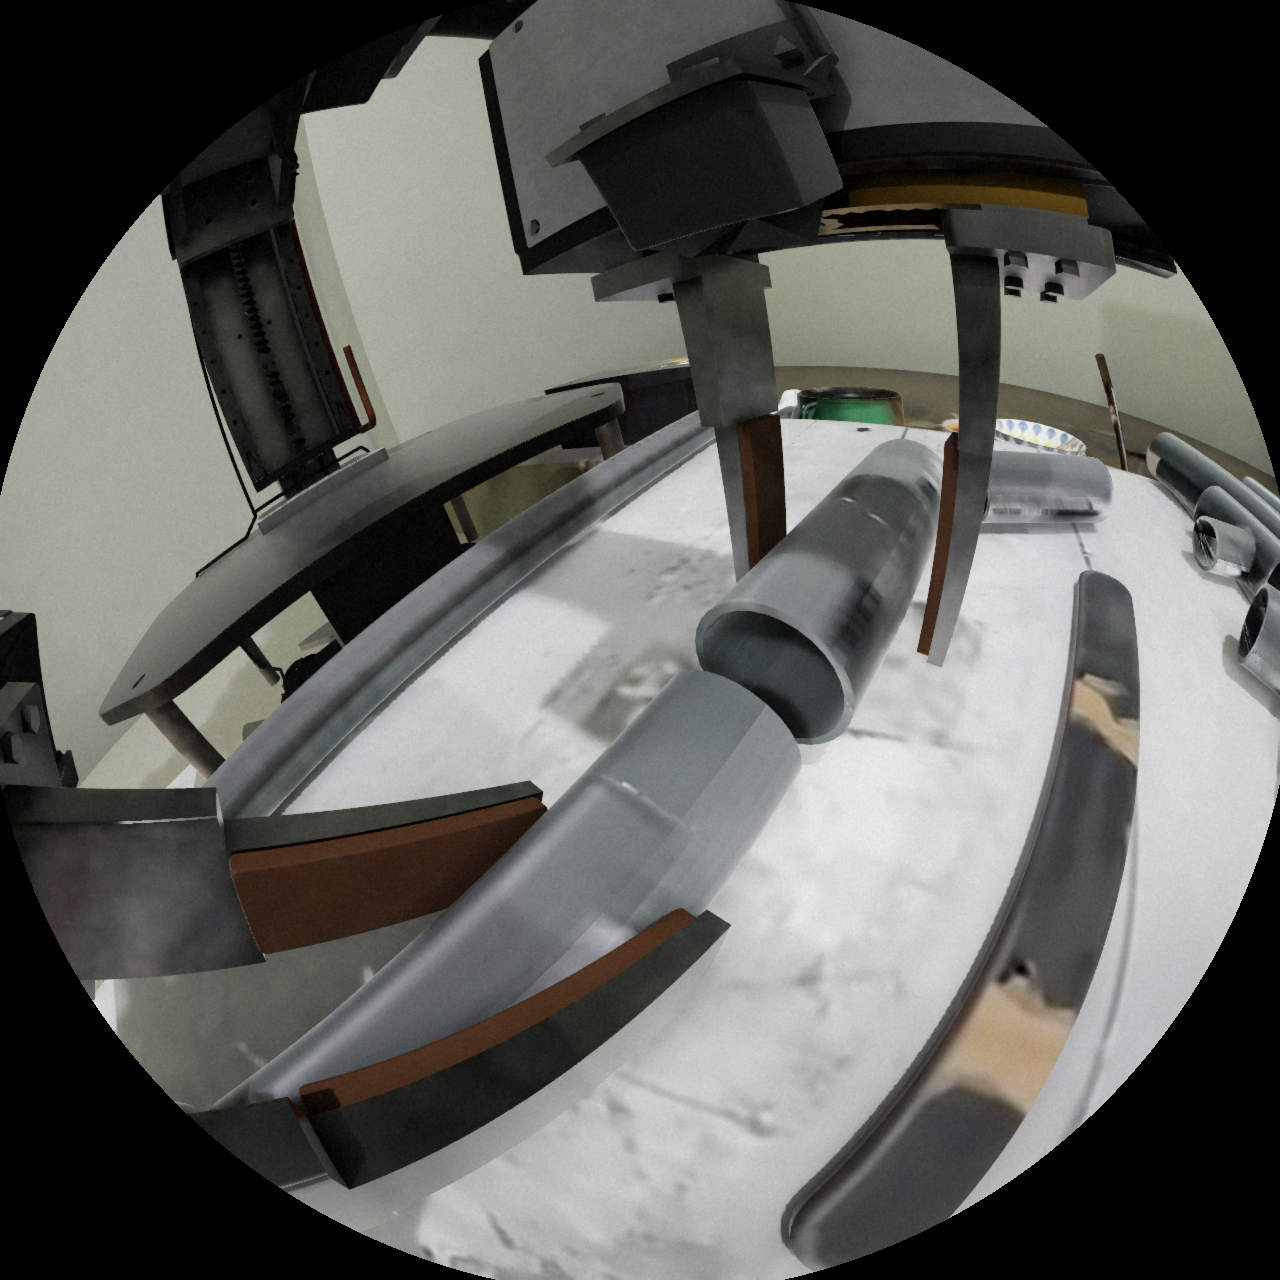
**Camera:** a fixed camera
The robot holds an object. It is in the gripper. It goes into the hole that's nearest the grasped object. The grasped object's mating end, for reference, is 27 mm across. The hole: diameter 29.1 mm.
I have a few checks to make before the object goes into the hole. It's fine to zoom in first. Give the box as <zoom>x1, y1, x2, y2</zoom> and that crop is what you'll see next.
<zoom>260, 490, 1030, 1260</zoom>
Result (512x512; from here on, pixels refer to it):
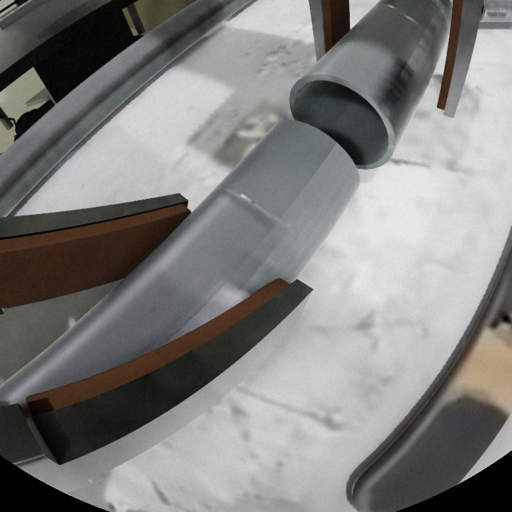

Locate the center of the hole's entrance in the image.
[339, 125]

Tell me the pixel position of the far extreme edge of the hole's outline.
[322, 147]

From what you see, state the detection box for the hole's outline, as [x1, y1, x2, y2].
[295, 79, 389, 163]

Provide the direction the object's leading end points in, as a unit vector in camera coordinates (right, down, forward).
[0.64, -0.60, 0.48]

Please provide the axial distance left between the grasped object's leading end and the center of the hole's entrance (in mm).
12.4

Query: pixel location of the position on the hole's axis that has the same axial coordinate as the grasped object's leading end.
[314, 157]

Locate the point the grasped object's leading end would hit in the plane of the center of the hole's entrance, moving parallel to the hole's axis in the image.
[338, 128]

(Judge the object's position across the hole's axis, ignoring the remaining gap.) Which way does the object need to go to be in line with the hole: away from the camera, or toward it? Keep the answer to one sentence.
It needs to go toward the camera.

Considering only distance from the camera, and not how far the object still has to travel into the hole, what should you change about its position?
Move it closer to the camera
